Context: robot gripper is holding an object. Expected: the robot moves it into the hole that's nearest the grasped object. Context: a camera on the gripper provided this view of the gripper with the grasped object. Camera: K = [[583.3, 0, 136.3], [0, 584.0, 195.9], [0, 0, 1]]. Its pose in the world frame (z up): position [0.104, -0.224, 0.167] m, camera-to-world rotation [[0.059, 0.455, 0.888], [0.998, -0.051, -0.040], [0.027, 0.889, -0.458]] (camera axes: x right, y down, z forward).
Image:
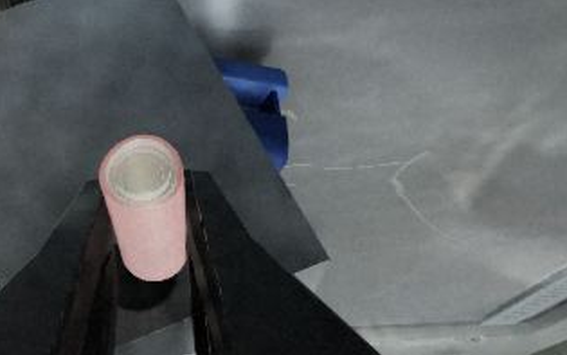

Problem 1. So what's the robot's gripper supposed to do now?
Move the object 5 mm to the left and 2 mm nearer to the camera. Then push it straight in.

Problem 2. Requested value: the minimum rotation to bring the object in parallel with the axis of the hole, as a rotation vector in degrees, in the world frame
[0, 1, 1]

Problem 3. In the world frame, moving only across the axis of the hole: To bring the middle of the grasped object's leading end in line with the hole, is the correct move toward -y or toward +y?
-y

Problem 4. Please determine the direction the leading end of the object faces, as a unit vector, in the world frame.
[1.00, 0.03, 0.03]

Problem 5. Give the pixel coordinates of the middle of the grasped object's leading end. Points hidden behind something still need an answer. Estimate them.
(154, 250)

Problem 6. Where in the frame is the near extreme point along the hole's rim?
(147, 309)

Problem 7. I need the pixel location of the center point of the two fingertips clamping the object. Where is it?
(148, 198)

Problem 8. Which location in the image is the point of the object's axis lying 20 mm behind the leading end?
(147, 209)

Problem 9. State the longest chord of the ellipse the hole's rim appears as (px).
79

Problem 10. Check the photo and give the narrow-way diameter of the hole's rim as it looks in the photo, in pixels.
74

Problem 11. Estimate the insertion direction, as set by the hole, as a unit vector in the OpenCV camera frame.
[0.10, 0.45, 0.89]

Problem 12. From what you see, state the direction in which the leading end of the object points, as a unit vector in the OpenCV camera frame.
[0.09, 0.48, 0.87]

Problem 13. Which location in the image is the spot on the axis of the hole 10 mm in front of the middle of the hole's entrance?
(133, 256)

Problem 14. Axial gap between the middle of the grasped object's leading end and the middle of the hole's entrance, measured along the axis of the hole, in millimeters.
6 mm

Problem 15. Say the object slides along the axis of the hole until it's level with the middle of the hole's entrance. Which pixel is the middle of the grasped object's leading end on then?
(156, 259)
